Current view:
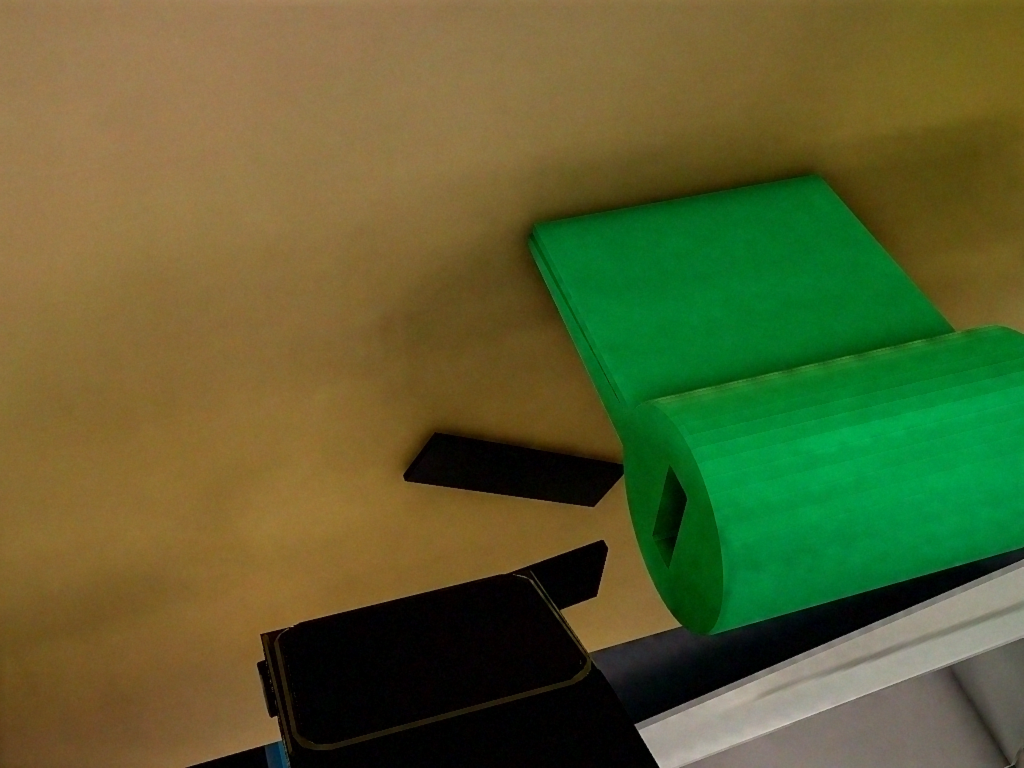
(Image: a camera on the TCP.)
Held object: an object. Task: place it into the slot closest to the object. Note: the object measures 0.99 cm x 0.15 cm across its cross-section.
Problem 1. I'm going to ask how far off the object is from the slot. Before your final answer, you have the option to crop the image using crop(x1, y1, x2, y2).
crop(470, 410, 730, 670)
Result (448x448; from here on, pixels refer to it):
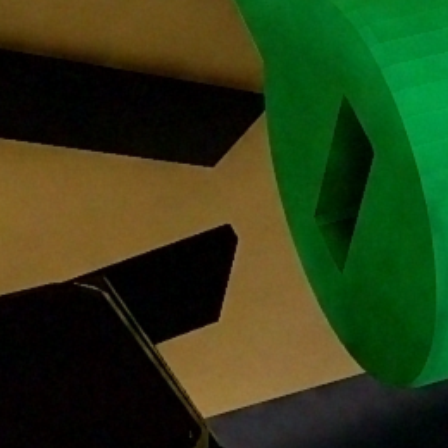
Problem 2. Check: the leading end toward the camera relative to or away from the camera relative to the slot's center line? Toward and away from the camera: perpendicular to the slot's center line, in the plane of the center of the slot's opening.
Away
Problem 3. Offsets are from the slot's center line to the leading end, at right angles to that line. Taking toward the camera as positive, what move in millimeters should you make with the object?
10.4 mm
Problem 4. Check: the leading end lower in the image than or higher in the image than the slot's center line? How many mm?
Lower, 3.3 mm
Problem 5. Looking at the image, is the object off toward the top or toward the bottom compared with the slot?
It's off toward the bottom of the image.
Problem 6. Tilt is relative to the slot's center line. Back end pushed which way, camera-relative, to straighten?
Away from the camera.
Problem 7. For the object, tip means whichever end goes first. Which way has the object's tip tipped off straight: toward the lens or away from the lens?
Away from the lens, by 3°.
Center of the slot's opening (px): [342, 186]
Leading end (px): [224, 272]
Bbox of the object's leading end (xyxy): [209, 221, 239, 321]
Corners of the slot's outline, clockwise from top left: [343, 91], [375, 151], [341, 276], [313, 218]
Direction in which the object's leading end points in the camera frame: [0.91, -0.27, 0.31]
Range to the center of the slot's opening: 11.9 cm
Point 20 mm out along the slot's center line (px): [22, 267]
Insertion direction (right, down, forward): [0.95, -0.20, 0.24]
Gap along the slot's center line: 5.5 mm
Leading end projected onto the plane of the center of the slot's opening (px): [303, 252]
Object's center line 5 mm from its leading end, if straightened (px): [150, 291]
